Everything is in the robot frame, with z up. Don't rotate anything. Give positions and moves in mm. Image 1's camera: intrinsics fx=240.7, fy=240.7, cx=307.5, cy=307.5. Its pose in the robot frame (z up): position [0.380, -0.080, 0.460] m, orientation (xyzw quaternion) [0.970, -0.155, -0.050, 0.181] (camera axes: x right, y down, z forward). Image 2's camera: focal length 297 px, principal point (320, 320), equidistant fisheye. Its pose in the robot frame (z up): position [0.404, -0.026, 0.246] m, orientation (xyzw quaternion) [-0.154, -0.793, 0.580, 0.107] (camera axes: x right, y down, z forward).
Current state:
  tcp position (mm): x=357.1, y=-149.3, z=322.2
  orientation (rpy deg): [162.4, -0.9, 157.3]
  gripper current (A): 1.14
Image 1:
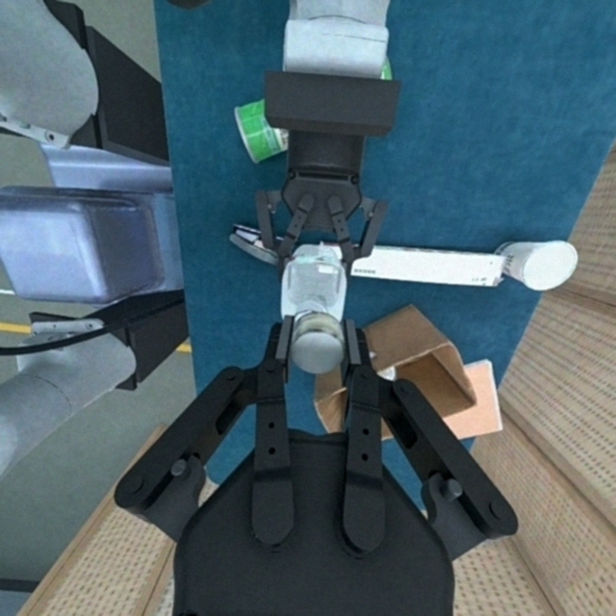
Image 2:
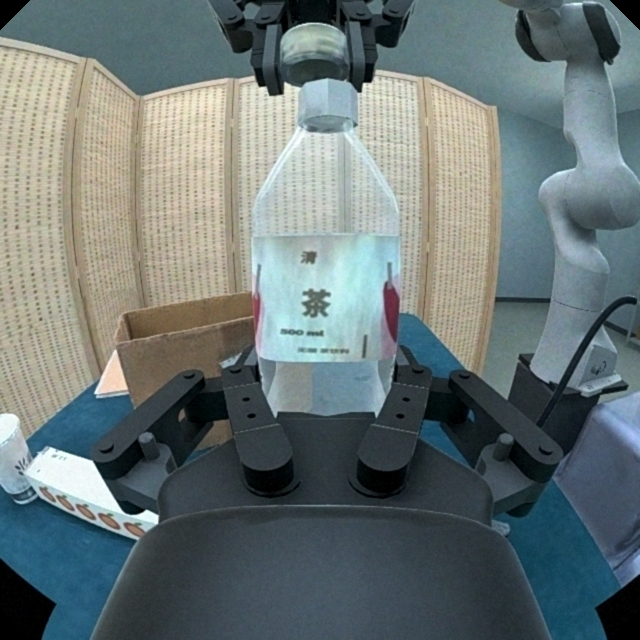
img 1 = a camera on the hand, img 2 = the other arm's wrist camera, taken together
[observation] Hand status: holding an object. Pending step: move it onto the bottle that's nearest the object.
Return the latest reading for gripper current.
1.14 A

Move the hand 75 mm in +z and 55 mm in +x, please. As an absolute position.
x=412.1, y=-149.3, z=397.2
